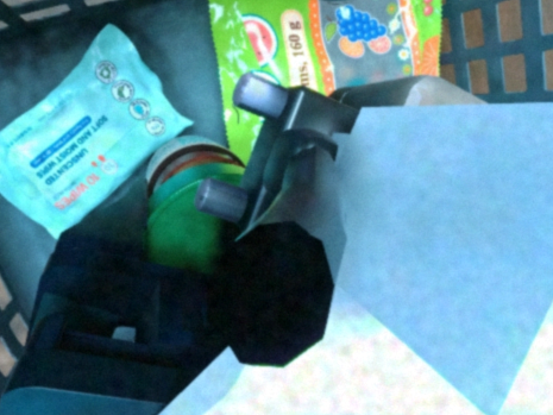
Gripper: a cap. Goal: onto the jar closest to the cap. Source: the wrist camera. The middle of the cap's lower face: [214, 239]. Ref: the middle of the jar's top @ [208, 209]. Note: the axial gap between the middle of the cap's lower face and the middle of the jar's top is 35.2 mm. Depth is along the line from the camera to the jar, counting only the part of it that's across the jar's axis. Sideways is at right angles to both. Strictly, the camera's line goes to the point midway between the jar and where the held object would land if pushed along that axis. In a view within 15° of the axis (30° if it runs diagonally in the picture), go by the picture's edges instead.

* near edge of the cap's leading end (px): [177, 173]
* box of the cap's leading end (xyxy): [133, 163, 286, 311]
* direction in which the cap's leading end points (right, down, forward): [-0.23, -0.16, 0.96]
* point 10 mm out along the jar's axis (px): [212, 216]
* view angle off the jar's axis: 21°
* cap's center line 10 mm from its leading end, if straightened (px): [219, 250]
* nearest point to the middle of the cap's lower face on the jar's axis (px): [224, 235]
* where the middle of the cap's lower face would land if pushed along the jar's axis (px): [201, 213]
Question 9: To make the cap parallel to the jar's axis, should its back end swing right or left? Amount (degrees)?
0°
